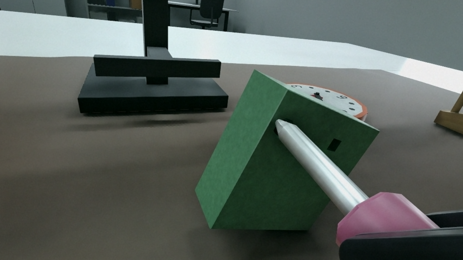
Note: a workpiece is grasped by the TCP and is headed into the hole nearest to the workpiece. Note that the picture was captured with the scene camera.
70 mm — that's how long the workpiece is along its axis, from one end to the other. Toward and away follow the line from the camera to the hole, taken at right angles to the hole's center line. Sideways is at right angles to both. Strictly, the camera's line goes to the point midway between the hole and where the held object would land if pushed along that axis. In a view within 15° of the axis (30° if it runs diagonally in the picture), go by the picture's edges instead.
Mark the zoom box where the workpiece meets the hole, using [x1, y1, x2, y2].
[240, 70, 350, 180]
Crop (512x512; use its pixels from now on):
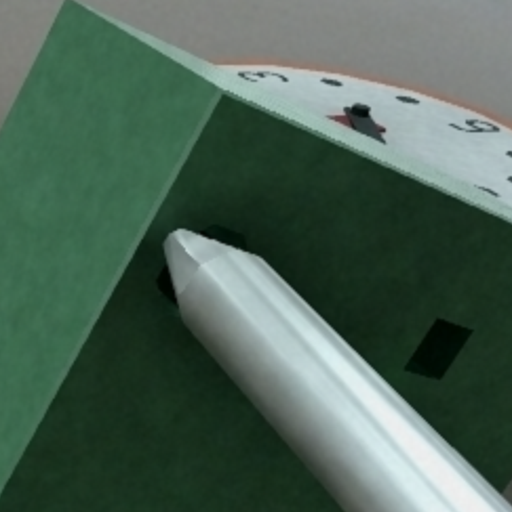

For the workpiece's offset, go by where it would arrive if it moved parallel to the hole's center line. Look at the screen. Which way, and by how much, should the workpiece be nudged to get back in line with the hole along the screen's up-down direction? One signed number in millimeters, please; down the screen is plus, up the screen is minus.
+0.6 mm

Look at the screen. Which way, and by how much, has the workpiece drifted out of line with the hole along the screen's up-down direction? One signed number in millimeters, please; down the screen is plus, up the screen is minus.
-0.6 mm

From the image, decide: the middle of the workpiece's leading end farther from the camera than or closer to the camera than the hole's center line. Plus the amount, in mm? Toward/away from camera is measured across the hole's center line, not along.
Closer, 6.2 mm

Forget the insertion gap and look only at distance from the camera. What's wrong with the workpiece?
Too close to the camera.

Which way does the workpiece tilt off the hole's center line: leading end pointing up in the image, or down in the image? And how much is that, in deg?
Up, 5 degrees

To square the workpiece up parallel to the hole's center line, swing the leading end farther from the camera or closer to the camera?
Farther

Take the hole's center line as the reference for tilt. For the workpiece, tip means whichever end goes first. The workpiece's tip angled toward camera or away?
toward

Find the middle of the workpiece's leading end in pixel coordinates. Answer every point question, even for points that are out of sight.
(174, 239)

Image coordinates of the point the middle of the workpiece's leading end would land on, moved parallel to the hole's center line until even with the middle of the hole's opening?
(167, 233)

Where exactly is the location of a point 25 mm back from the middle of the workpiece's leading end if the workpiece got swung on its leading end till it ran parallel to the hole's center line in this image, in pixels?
(386, 415)

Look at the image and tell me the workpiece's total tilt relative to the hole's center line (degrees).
7 degrees
